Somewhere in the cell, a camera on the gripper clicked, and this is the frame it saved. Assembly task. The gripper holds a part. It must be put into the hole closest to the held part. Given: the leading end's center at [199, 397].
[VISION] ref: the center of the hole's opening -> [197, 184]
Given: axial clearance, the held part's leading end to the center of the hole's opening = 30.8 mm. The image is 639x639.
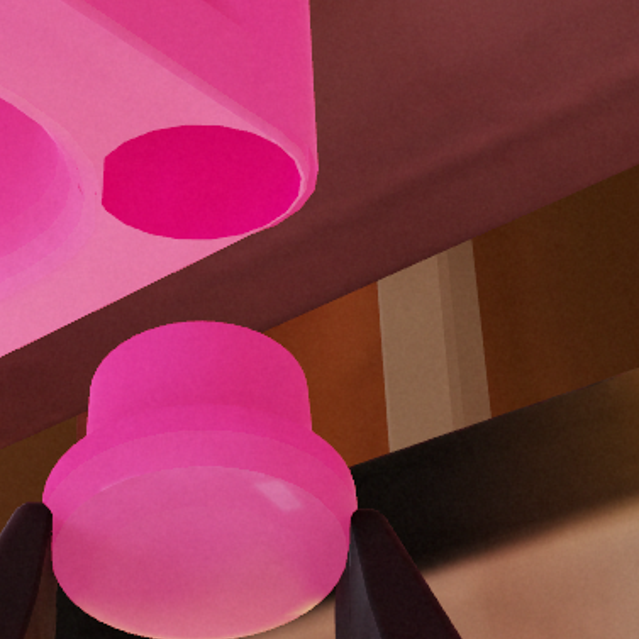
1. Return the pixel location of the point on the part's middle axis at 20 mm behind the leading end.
[201, 559]

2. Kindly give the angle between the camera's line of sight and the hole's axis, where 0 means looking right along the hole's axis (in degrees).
56.0°

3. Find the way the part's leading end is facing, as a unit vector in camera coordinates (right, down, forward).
[-0.07, -0.69, 0.72]

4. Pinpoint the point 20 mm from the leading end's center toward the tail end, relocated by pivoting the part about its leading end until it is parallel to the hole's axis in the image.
[200, 587]

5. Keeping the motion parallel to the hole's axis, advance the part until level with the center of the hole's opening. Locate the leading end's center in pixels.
[198, 148]

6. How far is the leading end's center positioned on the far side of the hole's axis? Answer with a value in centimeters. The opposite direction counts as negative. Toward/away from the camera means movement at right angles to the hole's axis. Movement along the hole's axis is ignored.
-0.71

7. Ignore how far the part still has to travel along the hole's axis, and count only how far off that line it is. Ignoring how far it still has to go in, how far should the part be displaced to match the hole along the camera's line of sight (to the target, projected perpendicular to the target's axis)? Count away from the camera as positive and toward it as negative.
+7.1 mm

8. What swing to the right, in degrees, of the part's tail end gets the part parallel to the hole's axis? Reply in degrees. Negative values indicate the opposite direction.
-0.2

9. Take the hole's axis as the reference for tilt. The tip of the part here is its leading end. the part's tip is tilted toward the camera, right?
no
